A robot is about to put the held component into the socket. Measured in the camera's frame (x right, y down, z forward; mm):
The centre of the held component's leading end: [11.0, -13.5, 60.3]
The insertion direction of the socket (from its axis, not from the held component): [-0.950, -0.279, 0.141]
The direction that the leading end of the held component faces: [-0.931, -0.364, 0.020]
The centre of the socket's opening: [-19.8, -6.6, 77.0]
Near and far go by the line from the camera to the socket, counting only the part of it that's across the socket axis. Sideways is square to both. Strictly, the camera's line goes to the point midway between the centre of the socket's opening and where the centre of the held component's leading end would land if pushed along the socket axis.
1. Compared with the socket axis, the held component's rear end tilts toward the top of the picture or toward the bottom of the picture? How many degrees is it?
6° down
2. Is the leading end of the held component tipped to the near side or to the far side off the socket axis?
near side
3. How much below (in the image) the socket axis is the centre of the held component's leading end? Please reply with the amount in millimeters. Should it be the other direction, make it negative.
-16.8
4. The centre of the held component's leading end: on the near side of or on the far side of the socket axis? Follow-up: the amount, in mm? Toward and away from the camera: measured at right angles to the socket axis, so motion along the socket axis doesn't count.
10.6 mm to the near side
